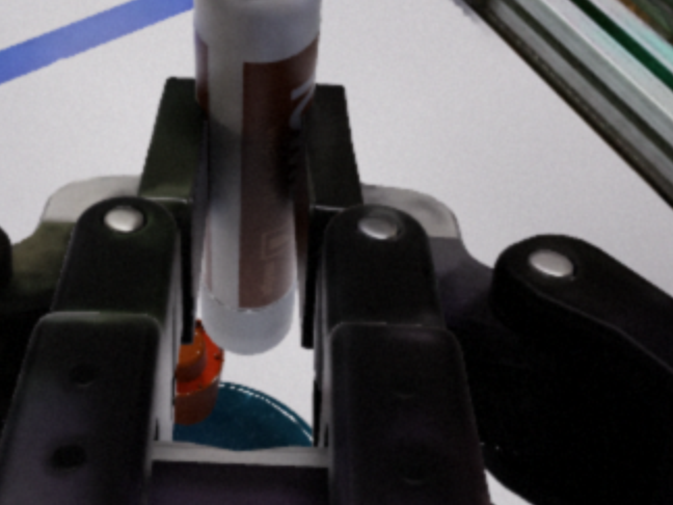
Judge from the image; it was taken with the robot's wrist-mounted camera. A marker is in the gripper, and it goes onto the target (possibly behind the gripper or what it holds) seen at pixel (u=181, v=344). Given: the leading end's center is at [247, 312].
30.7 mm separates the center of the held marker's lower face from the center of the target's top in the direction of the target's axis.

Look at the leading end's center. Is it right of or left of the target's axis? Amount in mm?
Right, 13.9 mm
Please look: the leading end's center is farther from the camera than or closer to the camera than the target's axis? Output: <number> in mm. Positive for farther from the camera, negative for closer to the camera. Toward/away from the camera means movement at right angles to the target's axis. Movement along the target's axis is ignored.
-9.3
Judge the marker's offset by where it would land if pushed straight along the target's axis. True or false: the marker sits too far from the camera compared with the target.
False
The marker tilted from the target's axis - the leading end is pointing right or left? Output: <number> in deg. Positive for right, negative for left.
-1.2
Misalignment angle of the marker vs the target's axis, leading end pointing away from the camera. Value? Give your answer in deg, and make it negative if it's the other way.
-1.6
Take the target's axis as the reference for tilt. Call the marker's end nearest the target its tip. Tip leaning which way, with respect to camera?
Toward the camera.
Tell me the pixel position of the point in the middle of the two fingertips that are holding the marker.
[252, 139]
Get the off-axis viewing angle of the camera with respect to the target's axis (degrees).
25.8°
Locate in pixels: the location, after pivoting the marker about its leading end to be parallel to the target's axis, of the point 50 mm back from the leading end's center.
[246, 162]
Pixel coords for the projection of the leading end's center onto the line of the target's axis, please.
[174, 274]
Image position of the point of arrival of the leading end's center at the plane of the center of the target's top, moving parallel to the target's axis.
[247, 379]
